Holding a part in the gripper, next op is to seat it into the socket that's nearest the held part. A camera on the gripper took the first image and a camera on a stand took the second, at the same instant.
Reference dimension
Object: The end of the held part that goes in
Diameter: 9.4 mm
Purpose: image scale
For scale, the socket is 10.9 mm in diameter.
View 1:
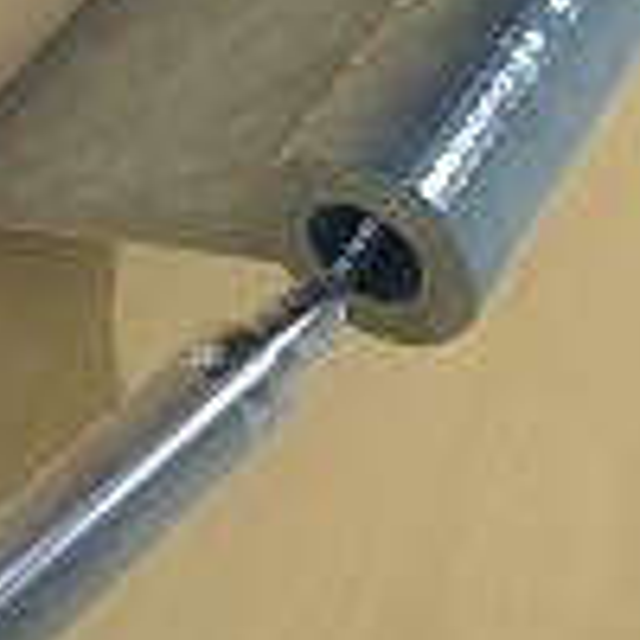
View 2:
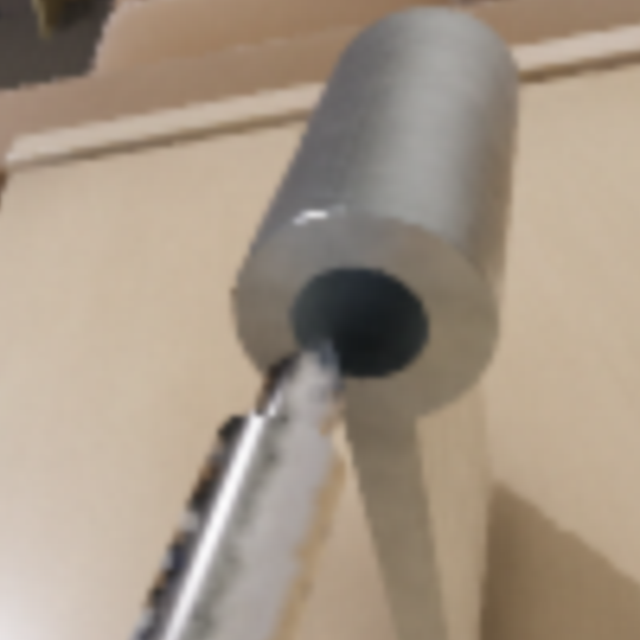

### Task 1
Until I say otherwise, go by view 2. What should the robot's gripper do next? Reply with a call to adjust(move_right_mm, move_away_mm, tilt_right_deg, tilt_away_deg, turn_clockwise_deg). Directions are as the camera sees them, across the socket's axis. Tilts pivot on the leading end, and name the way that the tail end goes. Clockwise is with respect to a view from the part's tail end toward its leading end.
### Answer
adjust(2.2, 1.1, 2, -10, 0)
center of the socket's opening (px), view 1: [364, 253]
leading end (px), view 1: [347, 281]
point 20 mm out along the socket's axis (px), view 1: [243, 426]
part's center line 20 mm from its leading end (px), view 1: [182, 432]
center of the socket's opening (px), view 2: [357, 324]
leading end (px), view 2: [322, 341]
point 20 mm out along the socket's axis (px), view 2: [311, 492]
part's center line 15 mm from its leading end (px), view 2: [267, 491]
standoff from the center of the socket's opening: 4.9 mm
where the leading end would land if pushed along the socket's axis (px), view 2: [333, 306]
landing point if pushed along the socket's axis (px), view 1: [375, 240]
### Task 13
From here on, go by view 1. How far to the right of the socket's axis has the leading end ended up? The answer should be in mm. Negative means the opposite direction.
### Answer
+0.2
